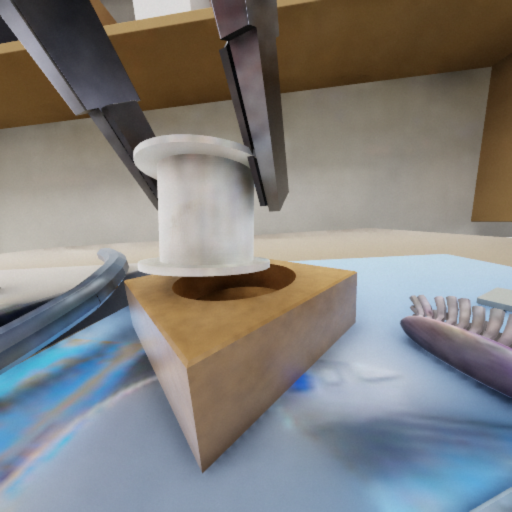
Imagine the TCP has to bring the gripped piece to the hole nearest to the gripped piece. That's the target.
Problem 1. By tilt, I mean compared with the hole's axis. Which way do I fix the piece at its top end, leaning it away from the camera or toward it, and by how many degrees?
Toward the camera, 5°
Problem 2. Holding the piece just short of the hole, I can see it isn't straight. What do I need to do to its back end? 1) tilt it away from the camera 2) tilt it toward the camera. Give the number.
2
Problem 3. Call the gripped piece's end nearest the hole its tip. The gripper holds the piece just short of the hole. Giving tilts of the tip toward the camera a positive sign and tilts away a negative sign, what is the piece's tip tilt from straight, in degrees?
+5°
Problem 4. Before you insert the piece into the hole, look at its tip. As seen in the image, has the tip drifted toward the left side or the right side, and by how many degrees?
The left side, 5 degrees
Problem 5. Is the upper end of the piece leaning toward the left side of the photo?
No
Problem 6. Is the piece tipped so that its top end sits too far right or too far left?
right
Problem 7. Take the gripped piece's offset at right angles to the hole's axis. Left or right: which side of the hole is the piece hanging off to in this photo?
left
